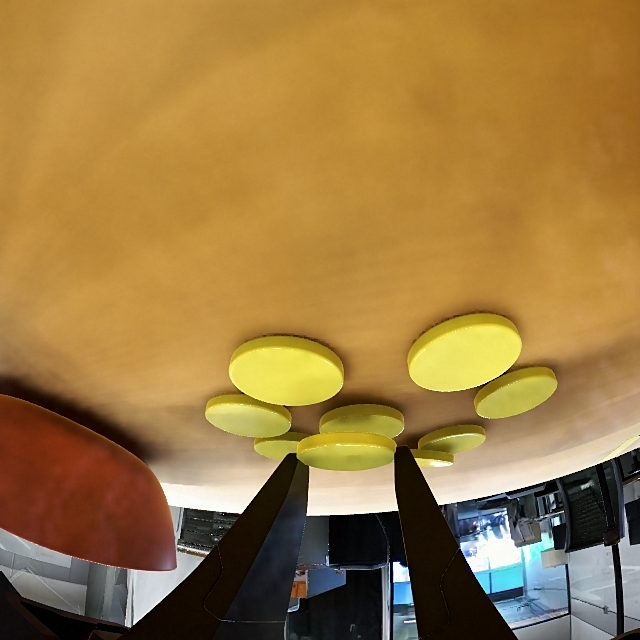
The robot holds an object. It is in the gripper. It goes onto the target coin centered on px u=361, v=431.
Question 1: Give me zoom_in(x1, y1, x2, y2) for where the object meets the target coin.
zoom_in(250, 300, 500, 550)
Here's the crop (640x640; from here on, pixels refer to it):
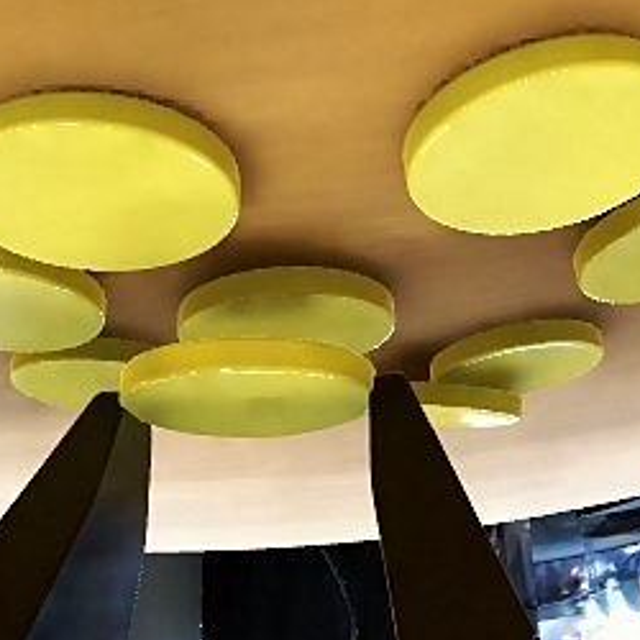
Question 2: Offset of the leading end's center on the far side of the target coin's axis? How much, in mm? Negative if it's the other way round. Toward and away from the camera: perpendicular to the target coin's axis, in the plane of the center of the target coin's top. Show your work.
Leading end at (248, 378), target coin at (286, 336)
Gap along the axis ≈ 9.7 mm
Pushed straight on, it lands at (247, 300)
Its miss has a component of 38.1 px closer to the camera
Scale that way ≈ 2.98 px/mm
Offset = 38.1 / 2.98 = 12.8 mm
So: -12.8
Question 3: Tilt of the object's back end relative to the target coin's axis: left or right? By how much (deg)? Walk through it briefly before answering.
Leading end at (248, 378)
10 mm back along its center line: (247, 464)
If it were straight, that would be at (248, 464)
The difference has a component of 1.3 px left
At about 9.36 px/mm, that's 1.3 / 9.36 = 0.1 mm
Its back end leans asin(0.1 / 10) = 1° that way, so its leading end points right
So: 1 degree left
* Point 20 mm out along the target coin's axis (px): (290, 486)
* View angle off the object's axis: 72 degrees
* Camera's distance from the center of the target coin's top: 11.1 cm
